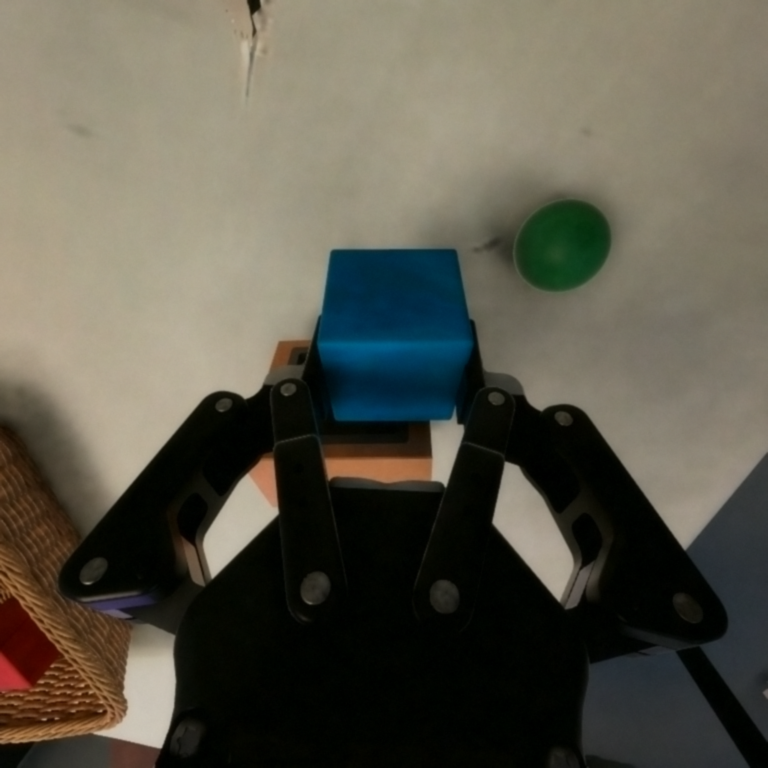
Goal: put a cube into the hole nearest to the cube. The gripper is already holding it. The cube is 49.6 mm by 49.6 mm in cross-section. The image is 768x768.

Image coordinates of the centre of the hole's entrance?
(342, 388)
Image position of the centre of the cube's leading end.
(392, 374)
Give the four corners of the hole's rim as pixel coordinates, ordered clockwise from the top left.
(299, 353), (397, 349), (397, 433), (277, 435)
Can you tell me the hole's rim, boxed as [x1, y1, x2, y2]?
[277, 349, 397, 435]
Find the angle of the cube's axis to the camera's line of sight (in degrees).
36.5
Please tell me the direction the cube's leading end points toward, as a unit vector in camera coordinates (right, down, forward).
[0.01, 0.57, 0.82]
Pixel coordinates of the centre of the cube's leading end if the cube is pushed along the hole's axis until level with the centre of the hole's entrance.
(393, 387)
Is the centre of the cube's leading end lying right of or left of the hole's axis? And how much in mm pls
24.2 mm right
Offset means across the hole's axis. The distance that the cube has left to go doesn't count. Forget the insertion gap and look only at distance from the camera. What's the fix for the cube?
Move it away from the camera.
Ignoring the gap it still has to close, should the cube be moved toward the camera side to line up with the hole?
No
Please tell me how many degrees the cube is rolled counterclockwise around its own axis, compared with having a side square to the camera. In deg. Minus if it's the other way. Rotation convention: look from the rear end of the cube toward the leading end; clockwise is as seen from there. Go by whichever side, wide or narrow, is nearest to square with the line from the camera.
1.7
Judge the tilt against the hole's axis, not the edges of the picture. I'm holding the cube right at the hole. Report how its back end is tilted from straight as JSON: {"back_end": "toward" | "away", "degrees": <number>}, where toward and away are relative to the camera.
{"back_end": "toward", "degrees": 7.2}
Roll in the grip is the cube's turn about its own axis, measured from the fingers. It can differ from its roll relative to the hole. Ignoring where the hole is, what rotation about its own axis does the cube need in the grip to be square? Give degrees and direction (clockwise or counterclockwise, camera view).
3.1° clockwise
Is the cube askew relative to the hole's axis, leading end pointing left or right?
Left
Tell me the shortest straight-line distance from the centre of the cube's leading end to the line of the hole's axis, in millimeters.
24.6
